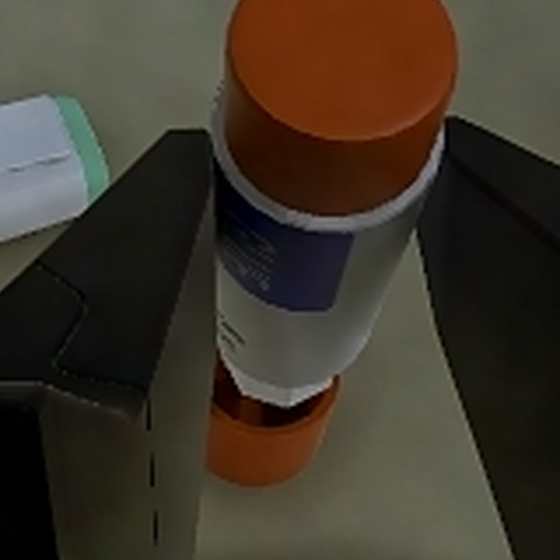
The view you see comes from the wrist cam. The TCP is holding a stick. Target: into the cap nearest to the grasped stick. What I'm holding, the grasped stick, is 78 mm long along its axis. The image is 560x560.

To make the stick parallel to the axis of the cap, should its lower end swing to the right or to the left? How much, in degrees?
Left, 1°

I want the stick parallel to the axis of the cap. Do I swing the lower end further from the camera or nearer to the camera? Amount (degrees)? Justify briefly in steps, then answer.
Lower end at (282, 349)
50 mm back along its center line: (314, 195)
If it were straight, that would be at (338, 104)
The difference has a component of 85.4 px nearer to the camera
At about 7.39 px/mm, that's 85.4 / 7.39 = 11.6 mm
Its upper end leans asin(11.6 / 50) = 13° that way, so its lower end points further from the camera
Answer: Nearer, 13°

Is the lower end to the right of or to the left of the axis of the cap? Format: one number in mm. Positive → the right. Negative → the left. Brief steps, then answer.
Lower end at (282, 349), cap at (266, 371)
Gap along the axis ≈ 6.4 mm
Pushed straight in, it lands at (276, 372)
Its miss has a component of 10.4 px to the right
Scale that way ≈ 7.0 px/mm
Offset = 10.4 / 7.0 = 1.5 mm
Answer: 1.5

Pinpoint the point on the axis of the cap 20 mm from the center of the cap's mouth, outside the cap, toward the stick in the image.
(283, 296)

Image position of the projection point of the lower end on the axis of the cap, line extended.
(271, 348)

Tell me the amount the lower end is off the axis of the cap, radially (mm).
1.5 mm

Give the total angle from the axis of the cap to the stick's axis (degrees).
13°
